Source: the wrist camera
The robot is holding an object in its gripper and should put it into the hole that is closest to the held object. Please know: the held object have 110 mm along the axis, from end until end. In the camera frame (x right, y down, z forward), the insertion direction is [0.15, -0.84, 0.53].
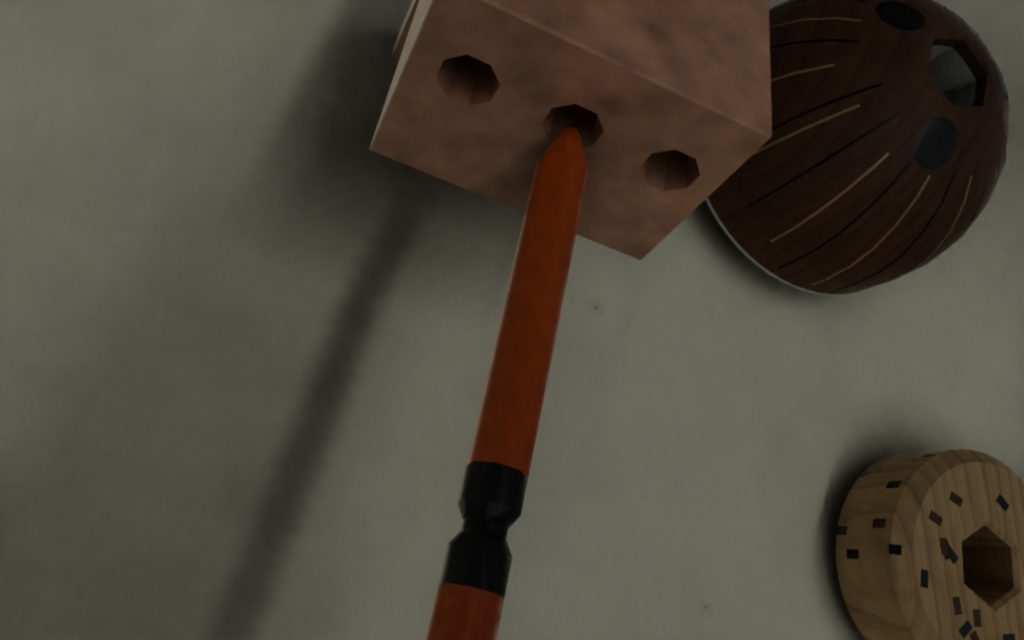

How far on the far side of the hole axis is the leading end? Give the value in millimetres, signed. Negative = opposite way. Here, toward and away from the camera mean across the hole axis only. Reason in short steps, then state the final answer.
Leading end at (569, 133), hole at (572, 127)
Gap along the axis ≈ 0.4 mm
Pushed straight in, it lands at (570, 131)
Its miss has a component of 3.7 px to the far side
Scale that way ≈ 5.35 px/mm
Offset = 3.7 / 5.35 = 0.7 mm
=> +0.7
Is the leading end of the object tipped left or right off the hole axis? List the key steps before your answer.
Leading end at (569, 133)
50 mm back along its center line: (494, 484)
If it were straight, that would be at (515, 474)
The difference has a component of 20.3 px left
At about 9.3 px/mm, that's 20.3 / 9.3 = 2.2 mm
Its rear end leans asin(2.2 / 50) = 3° that way, so its leading end points right
=> Right
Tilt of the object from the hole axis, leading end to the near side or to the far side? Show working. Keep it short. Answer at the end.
If it were straight, the object would be seen about 45° from end-on
It's seen about 50° from end-on
Its rear end leans 50 - 45 = 5° to the far side, so its leading end points to the near side
=> Near side
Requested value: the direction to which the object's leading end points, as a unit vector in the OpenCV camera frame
[0.20, -0.88, 0.44]
